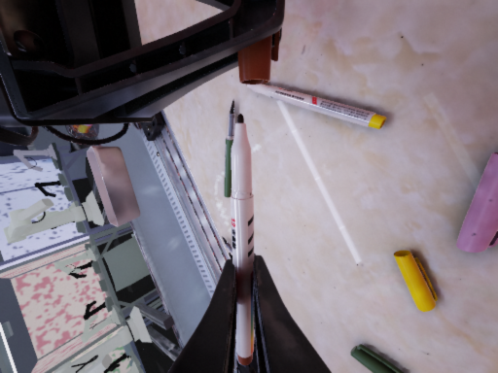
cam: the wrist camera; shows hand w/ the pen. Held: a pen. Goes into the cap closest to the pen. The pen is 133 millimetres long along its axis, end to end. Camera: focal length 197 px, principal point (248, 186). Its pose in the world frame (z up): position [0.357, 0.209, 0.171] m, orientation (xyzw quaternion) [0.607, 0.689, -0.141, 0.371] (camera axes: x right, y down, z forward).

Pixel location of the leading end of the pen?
(240, 113)

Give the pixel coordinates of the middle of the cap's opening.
(254, 82)

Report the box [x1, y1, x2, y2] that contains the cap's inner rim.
[241, 79, 268, 84]

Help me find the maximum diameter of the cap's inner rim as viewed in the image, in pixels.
27

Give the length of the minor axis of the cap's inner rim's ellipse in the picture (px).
5

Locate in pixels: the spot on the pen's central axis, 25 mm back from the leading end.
(241, 177)

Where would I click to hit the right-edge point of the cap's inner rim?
(268, 81)

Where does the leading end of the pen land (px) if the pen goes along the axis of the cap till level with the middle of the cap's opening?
(239, 83)

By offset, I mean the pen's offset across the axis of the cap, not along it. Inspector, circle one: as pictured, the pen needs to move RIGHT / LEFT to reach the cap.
Right

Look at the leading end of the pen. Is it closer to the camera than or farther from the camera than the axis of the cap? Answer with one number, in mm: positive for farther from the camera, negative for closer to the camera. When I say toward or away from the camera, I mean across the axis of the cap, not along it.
1

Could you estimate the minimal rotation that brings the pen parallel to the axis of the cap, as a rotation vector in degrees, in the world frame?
[0, 2, -1]

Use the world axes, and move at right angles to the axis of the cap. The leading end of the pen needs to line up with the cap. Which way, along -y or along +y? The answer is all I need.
+y

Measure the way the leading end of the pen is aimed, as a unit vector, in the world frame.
[-1.00, -0.03, -0.03]

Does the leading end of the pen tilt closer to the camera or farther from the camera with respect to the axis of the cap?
Farther

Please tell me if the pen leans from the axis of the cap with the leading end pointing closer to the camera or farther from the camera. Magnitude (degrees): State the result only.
2° farther

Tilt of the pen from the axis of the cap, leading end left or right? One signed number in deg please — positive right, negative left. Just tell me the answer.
1

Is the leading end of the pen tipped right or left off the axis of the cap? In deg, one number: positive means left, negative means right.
-1
